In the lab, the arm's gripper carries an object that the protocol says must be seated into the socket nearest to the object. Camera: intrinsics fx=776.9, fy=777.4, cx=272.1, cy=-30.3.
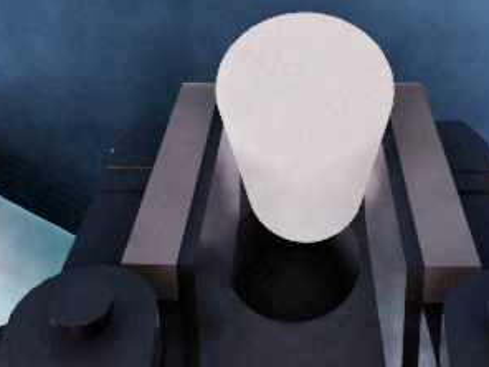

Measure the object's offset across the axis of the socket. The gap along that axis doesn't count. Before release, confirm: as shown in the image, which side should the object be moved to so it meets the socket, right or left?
Left
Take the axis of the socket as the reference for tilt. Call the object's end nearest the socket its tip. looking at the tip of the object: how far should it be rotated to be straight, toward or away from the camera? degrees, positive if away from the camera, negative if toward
-10°
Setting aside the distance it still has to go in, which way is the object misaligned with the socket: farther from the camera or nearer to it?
Nearer
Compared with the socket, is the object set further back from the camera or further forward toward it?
Further forward
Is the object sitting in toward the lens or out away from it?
in
